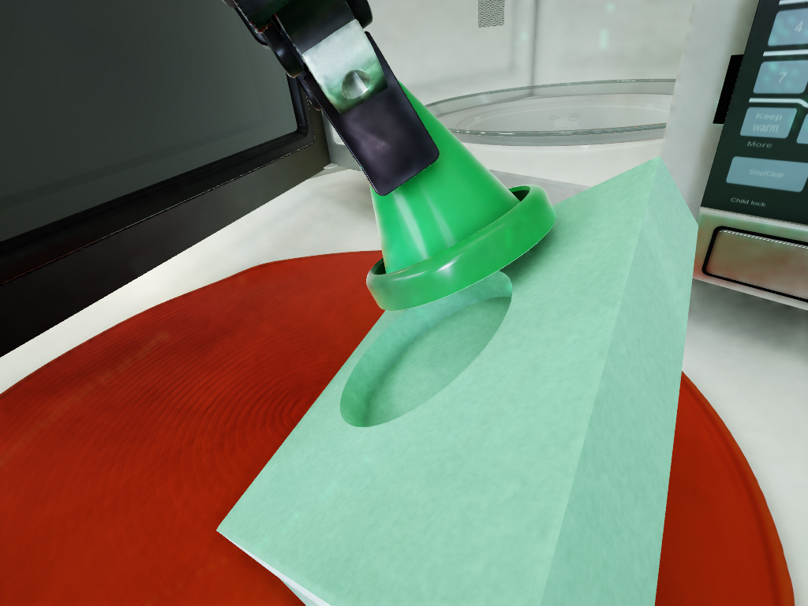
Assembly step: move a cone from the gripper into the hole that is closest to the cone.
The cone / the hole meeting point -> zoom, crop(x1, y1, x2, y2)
crop(320, 10, 800, 490)
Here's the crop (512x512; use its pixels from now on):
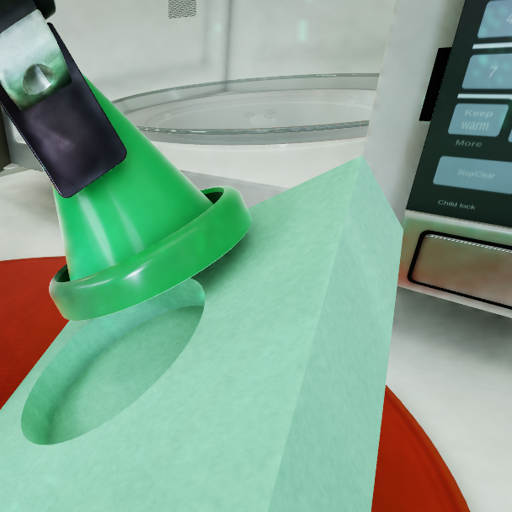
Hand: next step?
Tilt the cone's tail end 10 deg left, pivoting on its leading end. Move the cone 29.8 mm left and 14.1 mm toward the camera. Then push it straight in.
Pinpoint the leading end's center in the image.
[150, 264]
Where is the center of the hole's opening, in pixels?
[106, 352]
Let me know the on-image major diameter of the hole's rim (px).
232
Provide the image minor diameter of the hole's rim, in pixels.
89
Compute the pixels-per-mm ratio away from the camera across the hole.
1.2
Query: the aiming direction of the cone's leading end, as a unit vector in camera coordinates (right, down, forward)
[0.48, 0.84, 0.26]
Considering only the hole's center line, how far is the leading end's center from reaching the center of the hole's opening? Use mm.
9.0 mm
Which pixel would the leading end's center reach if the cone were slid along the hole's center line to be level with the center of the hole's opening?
[166, 284]
